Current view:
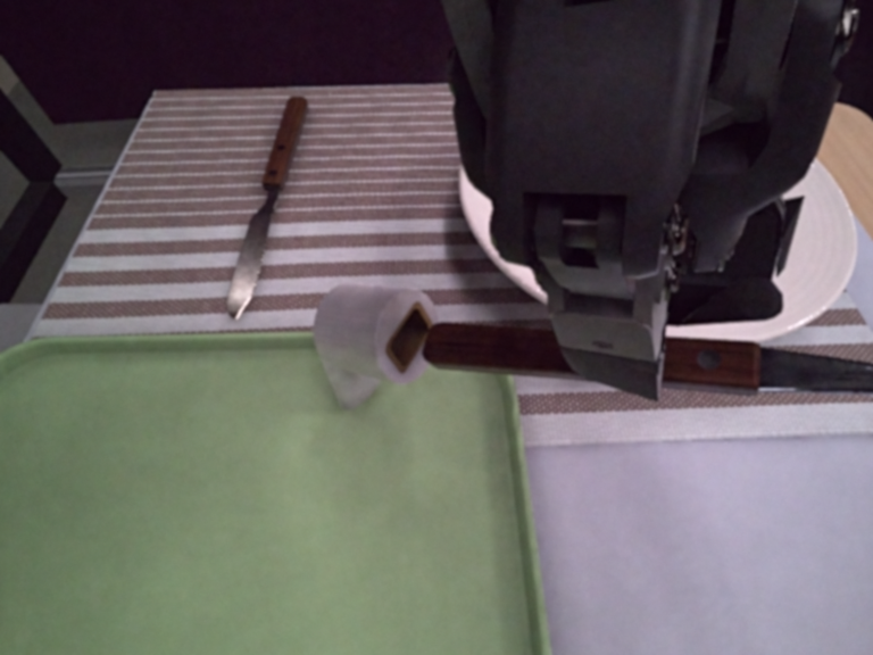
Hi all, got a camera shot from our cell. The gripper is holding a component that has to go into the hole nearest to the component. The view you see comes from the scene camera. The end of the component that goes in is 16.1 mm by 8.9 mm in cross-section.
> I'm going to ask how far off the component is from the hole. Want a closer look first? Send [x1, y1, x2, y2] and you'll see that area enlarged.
[370, 220, 640, 490]
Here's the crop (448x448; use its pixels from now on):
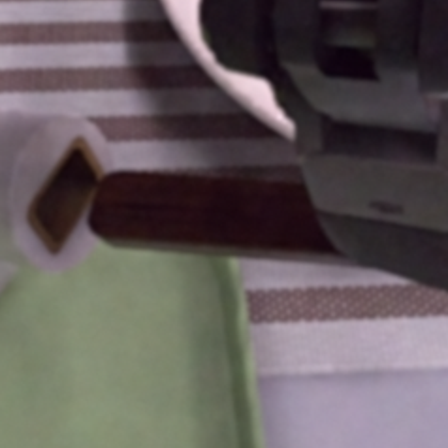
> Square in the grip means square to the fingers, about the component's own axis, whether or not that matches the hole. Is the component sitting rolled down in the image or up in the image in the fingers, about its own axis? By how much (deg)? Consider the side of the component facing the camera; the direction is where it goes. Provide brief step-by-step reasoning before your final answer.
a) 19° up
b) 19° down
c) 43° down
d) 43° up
Across its leading end, its midline runs from [90, 235] to [107, 180]
Square in the fingers, that would run from [86, 229] to [111, 185]
So it's rolled about 19° down in the image
So: b
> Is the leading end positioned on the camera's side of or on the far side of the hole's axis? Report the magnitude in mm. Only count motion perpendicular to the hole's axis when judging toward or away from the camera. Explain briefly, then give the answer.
Leading end at [99, 207], hole at [67, 194]
Gap along the axis ≈ 7.5 mm
Pushed straight in, it lands at [72, 202]
Its miss has a component of 6.8 px away from the camera
Scale that way ≈ 2.82 px/mm
Offset = 6.8 / 2.82 = 2.4 mm
So: far side, 2.4 mm
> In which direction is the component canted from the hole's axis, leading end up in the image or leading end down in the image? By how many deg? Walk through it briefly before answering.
Leading end at [99, 207]
30 mm back along its center line: [224, 217]
If it were straight, that would be at [218, 228]
The difference has a component of 12.4 px up in the image
At about 5.04 px/mm, that's 12.4 / 5.04 = 2.5 mm
Its tail end leans asin(2.5 / 30) = 5° that way, so its leading end points down in the image
So: down, 5°
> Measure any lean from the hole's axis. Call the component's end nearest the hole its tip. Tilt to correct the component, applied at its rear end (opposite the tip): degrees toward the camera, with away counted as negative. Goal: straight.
4°
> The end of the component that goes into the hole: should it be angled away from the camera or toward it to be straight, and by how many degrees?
Away from the camera, 4°
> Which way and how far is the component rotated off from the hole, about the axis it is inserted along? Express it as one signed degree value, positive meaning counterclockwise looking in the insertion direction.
+14°
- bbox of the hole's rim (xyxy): [30, 141, 100, 247]
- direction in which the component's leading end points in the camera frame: [-0.84, -0.05, 0.54]
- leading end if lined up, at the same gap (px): [93, 199]
